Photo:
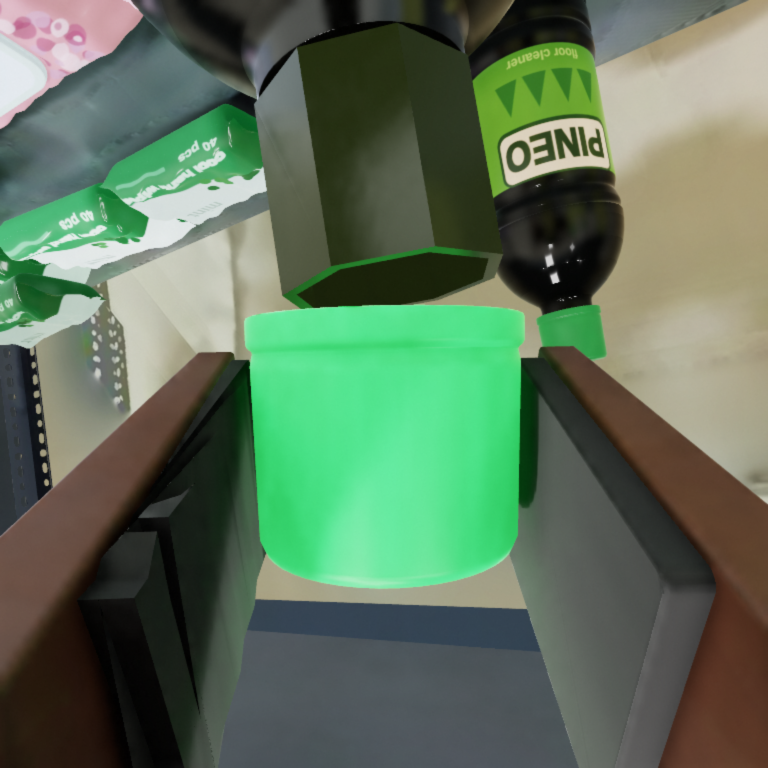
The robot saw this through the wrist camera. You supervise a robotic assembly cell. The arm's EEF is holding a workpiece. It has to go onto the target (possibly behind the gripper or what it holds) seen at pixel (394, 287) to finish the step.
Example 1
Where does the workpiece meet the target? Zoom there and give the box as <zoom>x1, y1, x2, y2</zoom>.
<zoom>150, 180, 560, 590</zoom>
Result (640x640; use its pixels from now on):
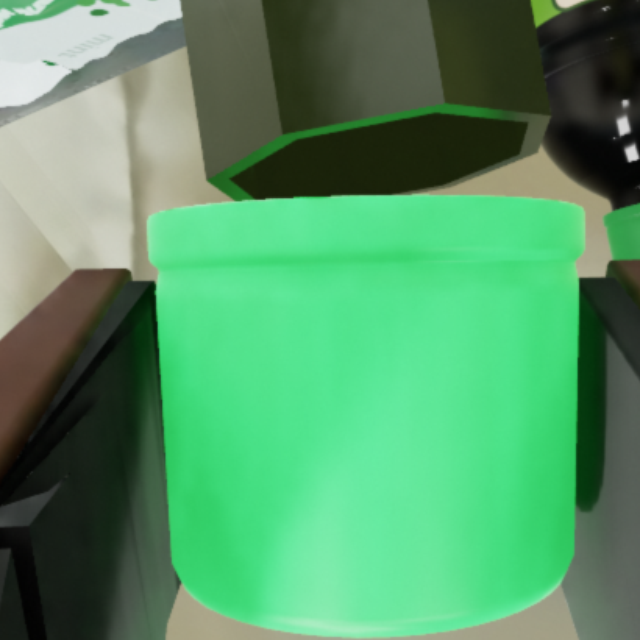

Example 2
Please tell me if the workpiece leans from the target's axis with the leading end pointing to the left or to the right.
right

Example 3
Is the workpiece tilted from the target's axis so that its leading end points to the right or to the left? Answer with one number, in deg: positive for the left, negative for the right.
-8

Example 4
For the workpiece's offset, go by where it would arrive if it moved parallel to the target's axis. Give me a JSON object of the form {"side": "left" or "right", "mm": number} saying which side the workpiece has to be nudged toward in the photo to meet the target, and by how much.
{"side": "right", "mm": 2}

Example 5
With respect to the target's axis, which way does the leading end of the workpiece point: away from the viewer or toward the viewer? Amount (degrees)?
toward, 6°

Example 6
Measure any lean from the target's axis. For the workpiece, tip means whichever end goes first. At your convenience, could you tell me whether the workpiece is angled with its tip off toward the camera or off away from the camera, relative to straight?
Toward

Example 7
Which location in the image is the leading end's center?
[365, 215]

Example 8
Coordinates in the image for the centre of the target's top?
[381, 167]

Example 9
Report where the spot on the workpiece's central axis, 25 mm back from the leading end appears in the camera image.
[372, 559]

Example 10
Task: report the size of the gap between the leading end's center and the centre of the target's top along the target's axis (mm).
3 mm

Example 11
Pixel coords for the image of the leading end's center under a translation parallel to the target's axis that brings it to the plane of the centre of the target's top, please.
[358, 171]
